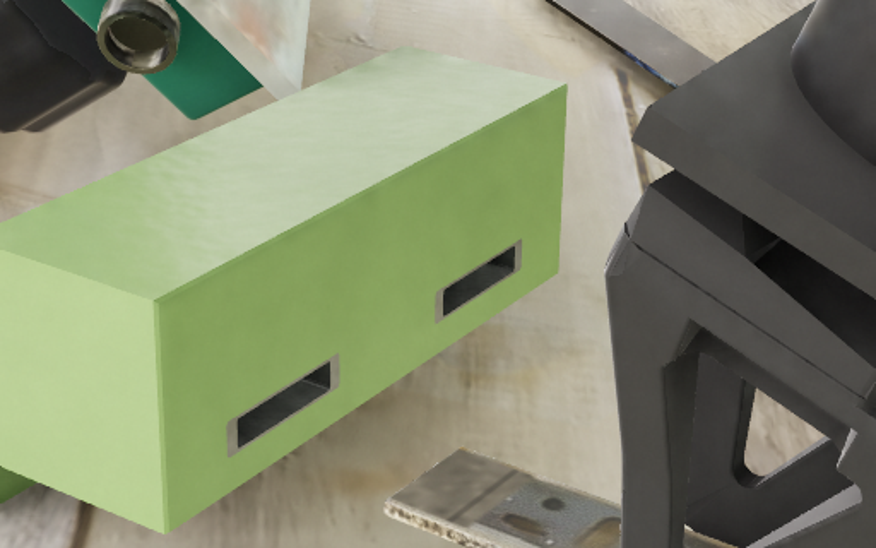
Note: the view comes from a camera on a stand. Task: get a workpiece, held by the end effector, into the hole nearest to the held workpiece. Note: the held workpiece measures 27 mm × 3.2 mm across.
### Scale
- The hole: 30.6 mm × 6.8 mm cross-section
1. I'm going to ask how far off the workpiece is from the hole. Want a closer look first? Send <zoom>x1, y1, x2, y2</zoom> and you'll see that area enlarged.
<zoom>230, 48, 730, 548</zoom>
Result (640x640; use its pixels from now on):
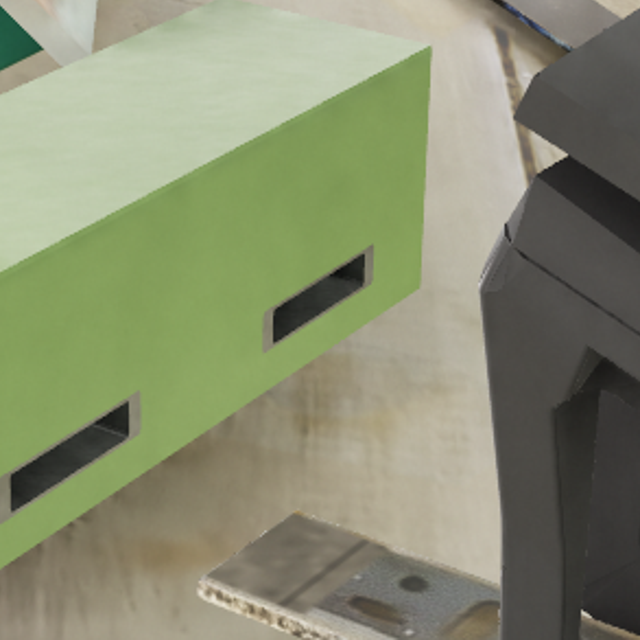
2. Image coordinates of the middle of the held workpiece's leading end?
[247, 552]
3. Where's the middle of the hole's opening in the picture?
[71, 455]
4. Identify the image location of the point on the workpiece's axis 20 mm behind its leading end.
[357, 594]
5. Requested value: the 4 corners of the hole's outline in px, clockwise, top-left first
[9, 475], [129, 400], [129, 437], [10, 513]
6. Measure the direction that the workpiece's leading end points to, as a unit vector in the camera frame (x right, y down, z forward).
[-0.83, -0.26, 0.49]
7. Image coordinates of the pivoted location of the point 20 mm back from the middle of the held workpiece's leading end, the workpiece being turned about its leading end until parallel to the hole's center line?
[358, 592]
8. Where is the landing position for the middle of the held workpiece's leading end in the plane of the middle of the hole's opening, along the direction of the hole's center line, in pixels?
[76, 489]
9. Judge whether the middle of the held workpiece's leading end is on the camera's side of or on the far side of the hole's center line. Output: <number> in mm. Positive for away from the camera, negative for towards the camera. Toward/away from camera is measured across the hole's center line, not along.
4.9
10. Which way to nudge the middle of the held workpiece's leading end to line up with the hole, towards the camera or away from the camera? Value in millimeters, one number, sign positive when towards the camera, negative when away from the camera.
4.9
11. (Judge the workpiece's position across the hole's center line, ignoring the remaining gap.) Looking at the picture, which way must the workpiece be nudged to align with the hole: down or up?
Up
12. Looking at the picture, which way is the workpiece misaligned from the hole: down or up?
Down
